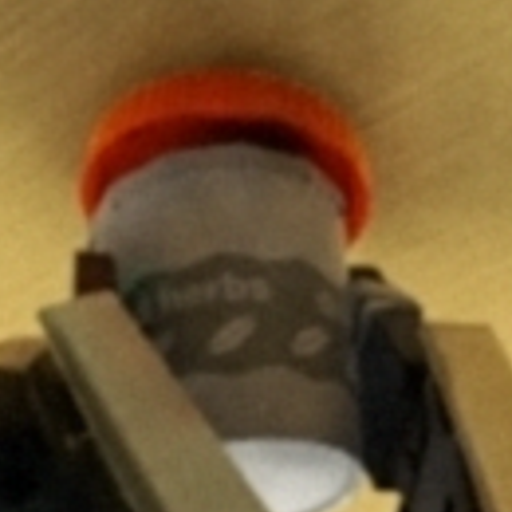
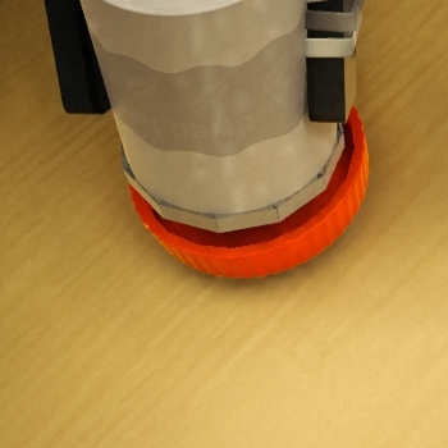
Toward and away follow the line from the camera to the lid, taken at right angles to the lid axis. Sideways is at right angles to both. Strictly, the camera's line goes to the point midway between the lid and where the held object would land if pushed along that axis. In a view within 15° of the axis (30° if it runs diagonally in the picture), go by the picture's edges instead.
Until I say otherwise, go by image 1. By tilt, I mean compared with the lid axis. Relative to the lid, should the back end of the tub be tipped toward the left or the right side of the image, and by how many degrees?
Toward the left side, 8 degrees
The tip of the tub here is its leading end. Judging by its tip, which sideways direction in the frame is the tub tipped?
Left
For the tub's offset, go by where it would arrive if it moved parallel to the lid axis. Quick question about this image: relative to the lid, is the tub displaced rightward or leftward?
It's displaced leftward.
